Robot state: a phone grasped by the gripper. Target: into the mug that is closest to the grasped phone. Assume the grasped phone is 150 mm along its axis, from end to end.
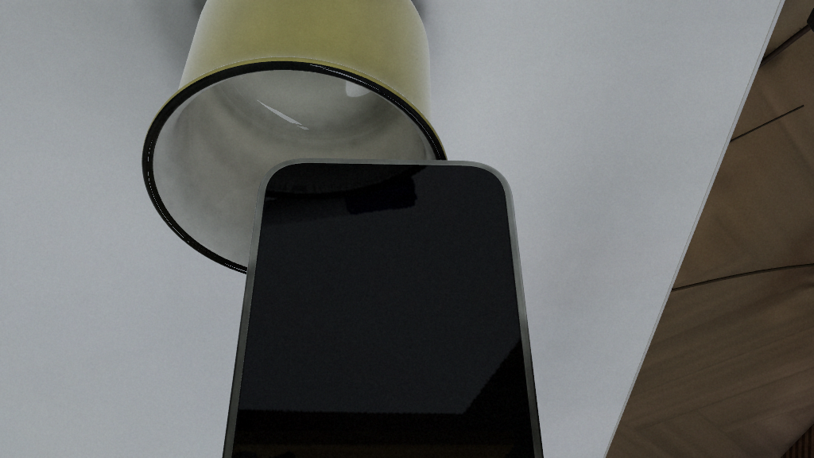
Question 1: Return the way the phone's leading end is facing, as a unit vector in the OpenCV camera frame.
[-0.01, -0.82, 0.57]
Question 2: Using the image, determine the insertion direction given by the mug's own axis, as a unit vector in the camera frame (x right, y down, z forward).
[-0.02, -0.74, 0.68]
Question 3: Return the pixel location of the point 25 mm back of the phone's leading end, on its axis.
(385, 234)
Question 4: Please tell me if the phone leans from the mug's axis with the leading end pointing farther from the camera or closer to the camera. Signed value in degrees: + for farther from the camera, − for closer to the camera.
-8
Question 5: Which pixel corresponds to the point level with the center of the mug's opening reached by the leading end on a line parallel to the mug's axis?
(386, 163)
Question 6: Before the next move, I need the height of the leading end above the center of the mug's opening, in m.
0.0016
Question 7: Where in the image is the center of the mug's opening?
(297, 190)
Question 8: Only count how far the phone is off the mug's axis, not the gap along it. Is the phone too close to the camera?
Yes.
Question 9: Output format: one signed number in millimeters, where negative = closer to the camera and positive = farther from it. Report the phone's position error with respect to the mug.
-14.4
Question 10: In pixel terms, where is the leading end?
(386, 166)
